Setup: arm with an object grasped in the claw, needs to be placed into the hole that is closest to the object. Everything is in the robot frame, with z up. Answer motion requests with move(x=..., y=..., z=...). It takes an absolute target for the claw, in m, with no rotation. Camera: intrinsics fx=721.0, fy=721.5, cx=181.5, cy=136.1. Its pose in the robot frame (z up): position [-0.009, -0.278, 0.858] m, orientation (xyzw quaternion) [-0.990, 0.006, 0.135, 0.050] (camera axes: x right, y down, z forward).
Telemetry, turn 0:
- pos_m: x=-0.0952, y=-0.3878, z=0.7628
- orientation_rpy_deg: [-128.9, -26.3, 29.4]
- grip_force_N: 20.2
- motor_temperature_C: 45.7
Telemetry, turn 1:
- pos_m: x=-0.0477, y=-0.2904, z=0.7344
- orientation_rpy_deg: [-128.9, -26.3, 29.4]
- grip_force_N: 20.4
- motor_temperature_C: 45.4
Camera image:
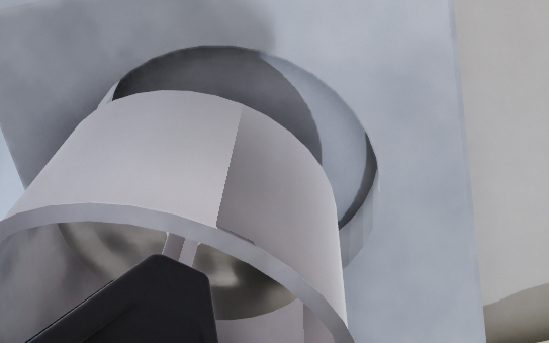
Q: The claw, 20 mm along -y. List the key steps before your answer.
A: Now at x=-0.0477, y=-0.2904, z=0.7344
Move by x=0.0000, y=-0.0200, z=0.0000
x: -0.0477 + 0.0000 = -0.0477
y: -0.2904 - 0.0200 = -0.3104
z: 0.7344 + 0.0000 = 0.7344
Answer: move(x=-0.0477, y=-0.3104, z=0.7344)
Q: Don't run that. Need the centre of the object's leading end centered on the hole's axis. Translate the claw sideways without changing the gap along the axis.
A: move(x=-0.0425, y=-0.2904, z=0.7344)
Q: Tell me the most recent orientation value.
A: [-128.9, -26.3, 29.4]
